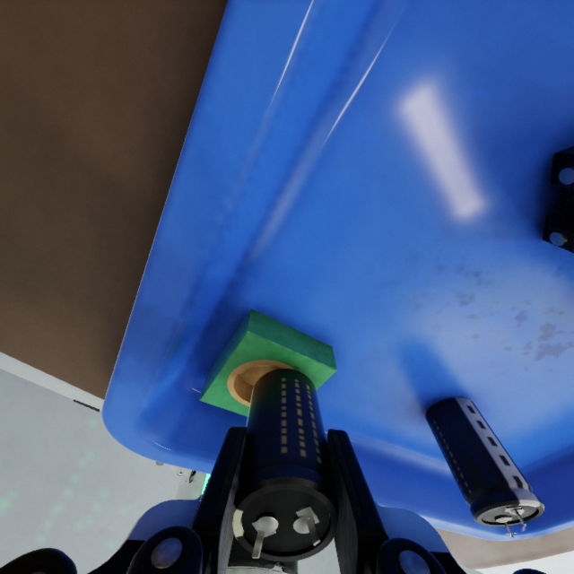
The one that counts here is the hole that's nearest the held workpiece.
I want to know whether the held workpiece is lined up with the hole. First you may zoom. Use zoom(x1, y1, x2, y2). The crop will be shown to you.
zoom(80, 244, 410, 574)
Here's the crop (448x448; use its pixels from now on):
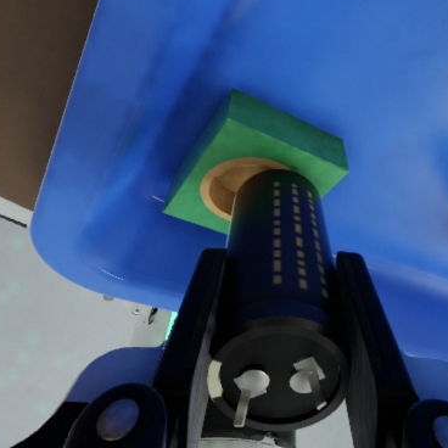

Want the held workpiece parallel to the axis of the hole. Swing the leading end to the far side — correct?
no

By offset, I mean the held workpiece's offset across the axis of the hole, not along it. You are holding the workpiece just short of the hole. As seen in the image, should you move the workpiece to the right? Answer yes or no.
No

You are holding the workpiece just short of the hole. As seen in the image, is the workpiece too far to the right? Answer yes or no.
Yes

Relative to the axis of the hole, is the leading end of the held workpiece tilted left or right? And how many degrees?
right, 0.2°

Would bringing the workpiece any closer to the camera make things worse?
Yes

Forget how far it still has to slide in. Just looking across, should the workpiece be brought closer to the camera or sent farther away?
farther away

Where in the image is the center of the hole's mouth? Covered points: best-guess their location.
(252, 193)

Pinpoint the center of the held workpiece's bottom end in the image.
(277, 206)

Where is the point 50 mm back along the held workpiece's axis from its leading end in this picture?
(279, 369)

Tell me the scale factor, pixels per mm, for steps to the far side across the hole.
1.8

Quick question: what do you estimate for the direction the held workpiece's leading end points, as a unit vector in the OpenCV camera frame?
[-0.02, -0.24, 0.97]

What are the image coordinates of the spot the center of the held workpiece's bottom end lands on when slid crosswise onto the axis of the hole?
(250, 210)

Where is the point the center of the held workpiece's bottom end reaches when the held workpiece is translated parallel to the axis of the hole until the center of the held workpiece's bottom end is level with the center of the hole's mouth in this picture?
(277, 190)
